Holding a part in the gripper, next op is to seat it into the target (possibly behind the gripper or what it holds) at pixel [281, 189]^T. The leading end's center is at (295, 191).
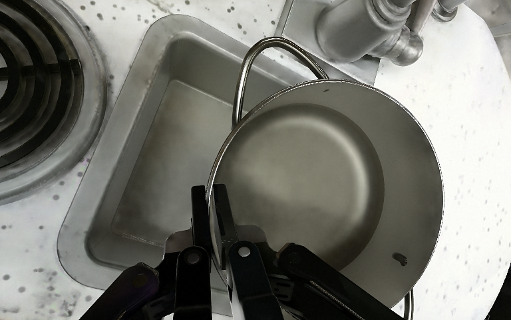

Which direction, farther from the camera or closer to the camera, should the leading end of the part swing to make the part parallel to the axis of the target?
closer
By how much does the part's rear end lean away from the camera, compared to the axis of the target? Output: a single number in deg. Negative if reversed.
-9.9
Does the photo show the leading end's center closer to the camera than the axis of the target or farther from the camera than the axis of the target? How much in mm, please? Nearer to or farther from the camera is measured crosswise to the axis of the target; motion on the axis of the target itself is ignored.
farther, 1 mm
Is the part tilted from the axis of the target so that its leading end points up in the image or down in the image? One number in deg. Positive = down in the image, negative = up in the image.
-7.6
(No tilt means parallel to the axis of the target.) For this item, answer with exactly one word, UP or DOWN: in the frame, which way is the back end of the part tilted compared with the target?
DOWN
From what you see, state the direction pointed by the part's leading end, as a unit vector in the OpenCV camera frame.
[-0.21, -0.05, 0.98]
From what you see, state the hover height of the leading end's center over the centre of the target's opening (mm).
19 mm
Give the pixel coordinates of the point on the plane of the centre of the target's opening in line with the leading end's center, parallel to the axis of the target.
(282, 190)
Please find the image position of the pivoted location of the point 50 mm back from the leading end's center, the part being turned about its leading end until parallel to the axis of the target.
(340, 192)
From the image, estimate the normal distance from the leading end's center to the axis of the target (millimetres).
1 mm
